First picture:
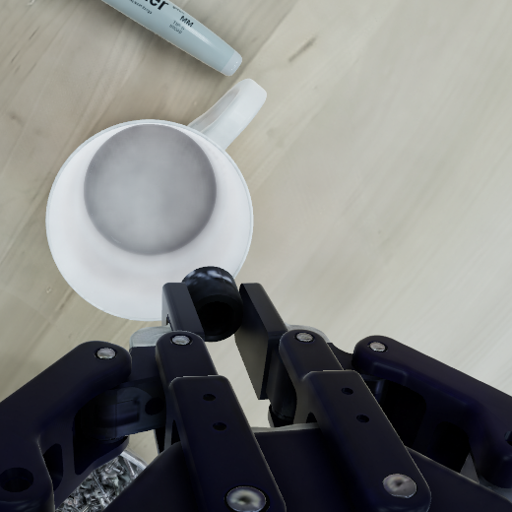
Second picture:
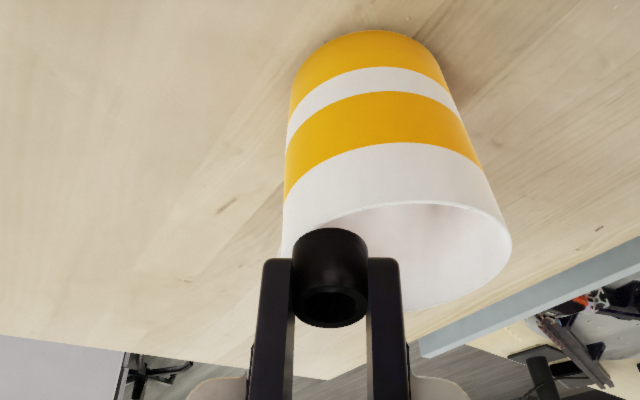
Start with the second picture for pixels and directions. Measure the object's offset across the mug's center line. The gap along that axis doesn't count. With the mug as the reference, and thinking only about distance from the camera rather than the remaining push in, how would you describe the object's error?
Closer to the camera than the target
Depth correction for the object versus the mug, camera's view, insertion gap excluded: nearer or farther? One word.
farther
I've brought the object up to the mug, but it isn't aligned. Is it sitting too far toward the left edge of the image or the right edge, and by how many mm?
The left edge, 17.7 mm
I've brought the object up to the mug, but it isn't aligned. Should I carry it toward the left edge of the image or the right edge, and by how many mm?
The right edge, 17.7 mm
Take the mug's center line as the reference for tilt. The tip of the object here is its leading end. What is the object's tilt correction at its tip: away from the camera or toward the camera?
The tip needs 10° toward the camera.
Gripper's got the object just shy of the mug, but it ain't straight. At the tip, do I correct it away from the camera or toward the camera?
Toward
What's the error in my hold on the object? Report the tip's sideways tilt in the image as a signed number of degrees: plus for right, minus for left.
2°
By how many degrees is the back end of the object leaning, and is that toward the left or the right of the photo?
2°, toward the left.
